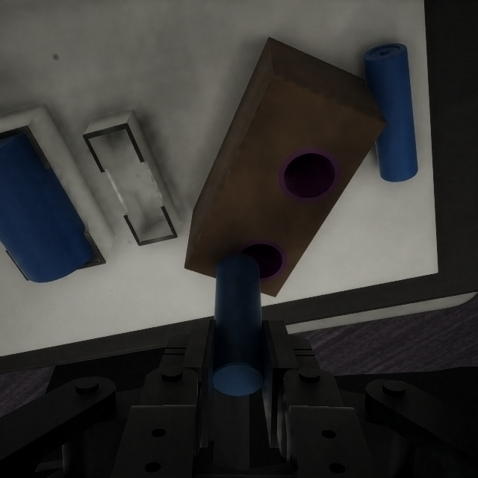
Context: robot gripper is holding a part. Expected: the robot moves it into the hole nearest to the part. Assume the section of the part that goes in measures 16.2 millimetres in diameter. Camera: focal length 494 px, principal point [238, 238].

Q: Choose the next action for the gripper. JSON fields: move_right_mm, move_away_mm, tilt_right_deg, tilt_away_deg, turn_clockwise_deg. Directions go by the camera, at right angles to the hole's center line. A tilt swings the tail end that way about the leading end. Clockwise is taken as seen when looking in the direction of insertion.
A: {"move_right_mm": 8.3, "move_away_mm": -1.7, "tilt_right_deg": -1, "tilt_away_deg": -1, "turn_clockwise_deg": 0}
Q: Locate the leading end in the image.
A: [238, 268]
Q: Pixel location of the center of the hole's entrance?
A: [259, 261]
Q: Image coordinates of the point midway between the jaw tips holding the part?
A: [238, 357]
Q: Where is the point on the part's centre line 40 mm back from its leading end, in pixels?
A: [238, 353]
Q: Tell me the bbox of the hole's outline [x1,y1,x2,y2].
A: [237, 243, 282, 278]
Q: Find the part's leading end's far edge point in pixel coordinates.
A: [238, 284]
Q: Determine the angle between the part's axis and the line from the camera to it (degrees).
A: 41°
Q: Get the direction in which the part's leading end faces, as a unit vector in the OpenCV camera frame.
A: [-0.01, -0.61, 0.79]
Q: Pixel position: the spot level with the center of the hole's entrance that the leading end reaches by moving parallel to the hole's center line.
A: [238, 265]
